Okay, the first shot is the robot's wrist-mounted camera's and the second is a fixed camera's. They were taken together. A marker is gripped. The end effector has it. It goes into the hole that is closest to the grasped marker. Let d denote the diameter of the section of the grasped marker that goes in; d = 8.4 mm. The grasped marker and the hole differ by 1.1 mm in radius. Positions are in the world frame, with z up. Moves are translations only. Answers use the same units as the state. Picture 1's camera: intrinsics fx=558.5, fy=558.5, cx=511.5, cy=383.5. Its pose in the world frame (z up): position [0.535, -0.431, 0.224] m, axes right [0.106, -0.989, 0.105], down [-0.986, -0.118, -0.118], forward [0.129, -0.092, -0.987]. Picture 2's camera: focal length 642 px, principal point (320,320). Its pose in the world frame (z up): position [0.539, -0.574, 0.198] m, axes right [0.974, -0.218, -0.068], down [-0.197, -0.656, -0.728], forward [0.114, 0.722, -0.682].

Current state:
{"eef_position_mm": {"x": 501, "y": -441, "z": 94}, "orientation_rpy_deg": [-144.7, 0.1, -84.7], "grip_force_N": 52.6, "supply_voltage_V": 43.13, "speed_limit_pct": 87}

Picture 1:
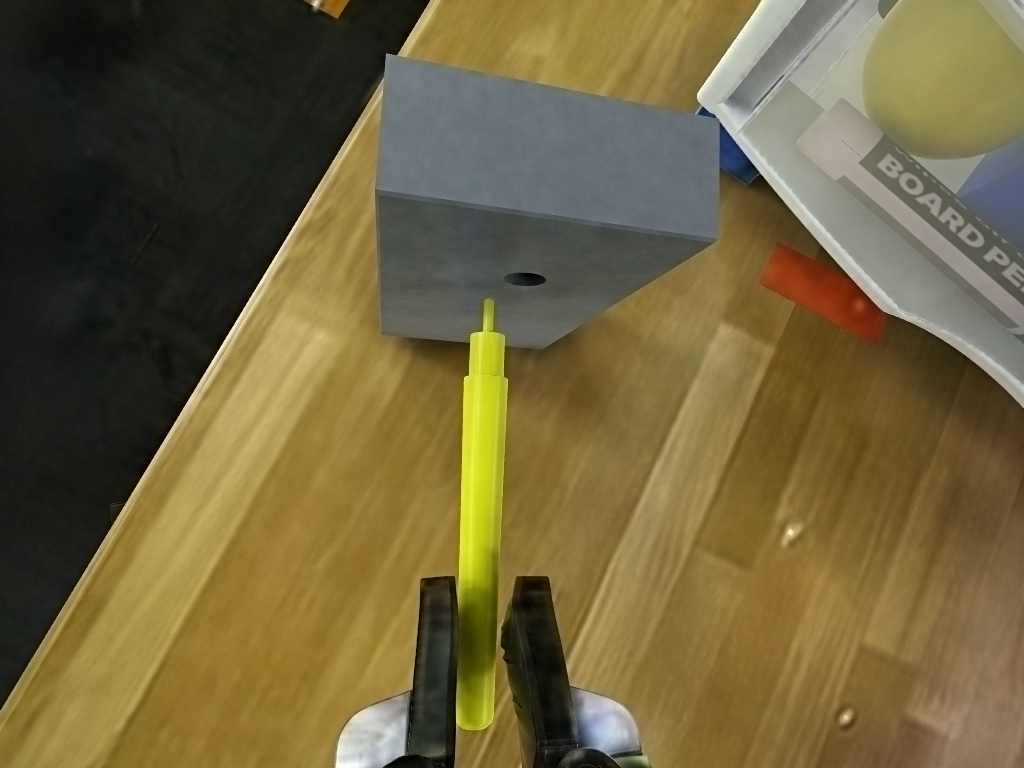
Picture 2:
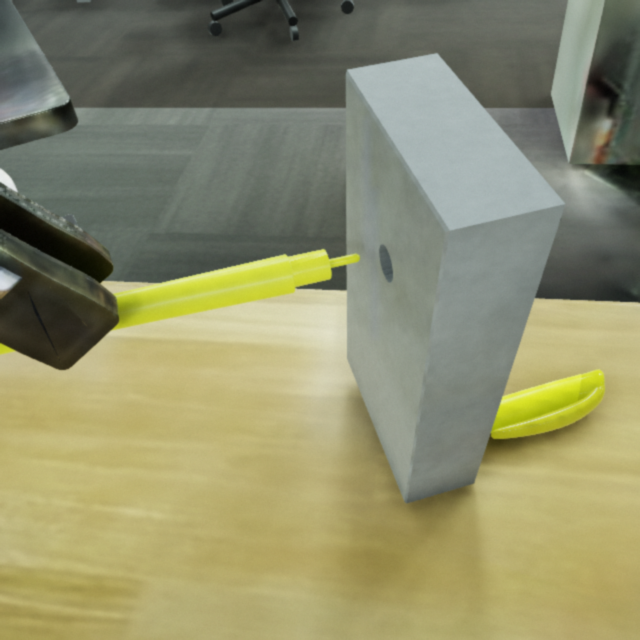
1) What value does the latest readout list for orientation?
[-144.7, 0.1, -84.7]
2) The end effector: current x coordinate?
501
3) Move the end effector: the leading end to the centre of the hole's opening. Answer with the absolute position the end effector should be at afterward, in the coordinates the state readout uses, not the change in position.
{"x": 506, "y": -449, "z": 97}
